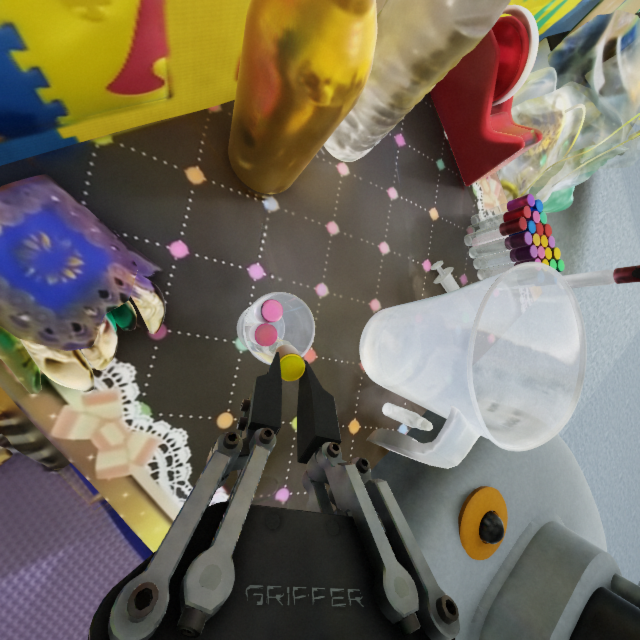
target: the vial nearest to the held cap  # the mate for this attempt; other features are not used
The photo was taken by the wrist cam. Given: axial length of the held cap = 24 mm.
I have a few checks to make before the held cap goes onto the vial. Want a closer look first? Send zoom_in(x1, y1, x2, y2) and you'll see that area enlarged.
zoom_in(230, 310, 330, 410)
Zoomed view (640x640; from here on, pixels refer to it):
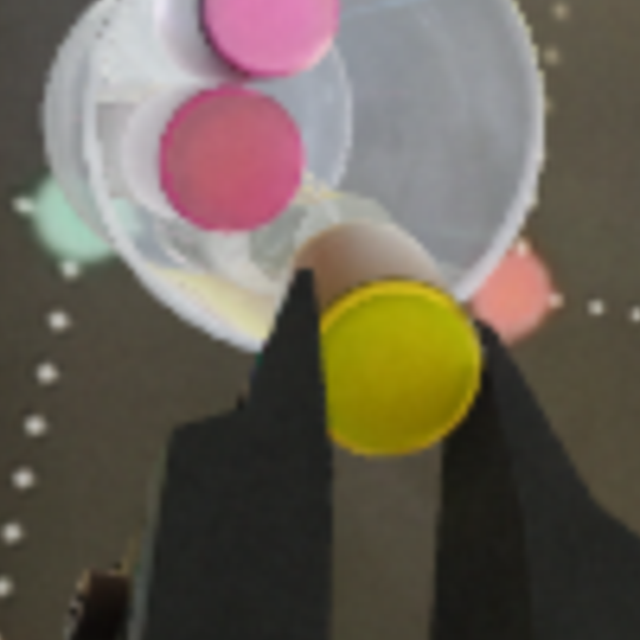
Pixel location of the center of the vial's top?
(347, 248)
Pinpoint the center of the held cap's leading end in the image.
(358, 300)
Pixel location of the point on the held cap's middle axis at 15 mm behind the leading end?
(379, 343)
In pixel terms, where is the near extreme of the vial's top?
(296, 234)
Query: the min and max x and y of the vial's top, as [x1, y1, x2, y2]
[295, 194, 399, 302]
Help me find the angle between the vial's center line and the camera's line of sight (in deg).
17.8
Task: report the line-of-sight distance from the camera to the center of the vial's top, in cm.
21.0 cm
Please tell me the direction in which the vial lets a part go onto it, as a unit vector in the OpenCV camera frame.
[-0.41, 0.02, 0.91]
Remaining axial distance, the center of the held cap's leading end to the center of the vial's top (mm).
22 mm
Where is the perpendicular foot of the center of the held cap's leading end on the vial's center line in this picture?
(411, 263)
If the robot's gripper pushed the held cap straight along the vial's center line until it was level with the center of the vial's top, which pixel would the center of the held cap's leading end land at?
(299, 281)
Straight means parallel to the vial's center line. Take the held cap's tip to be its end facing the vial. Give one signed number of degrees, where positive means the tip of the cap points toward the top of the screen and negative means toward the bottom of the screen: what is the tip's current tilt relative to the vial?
12.0
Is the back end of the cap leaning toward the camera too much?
Yes
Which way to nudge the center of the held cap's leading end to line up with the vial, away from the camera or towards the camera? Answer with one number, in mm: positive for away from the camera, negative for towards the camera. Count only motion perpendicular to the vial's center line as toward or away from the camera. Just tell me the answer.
4
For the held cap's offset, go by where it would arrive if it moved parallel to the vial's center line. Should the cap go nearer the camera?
No
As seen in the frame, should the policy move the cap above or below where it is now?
Above
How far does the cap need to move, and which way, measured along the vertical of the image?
5 mm toward the top
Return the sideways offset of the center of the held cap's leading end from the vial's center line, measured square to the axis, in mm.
7
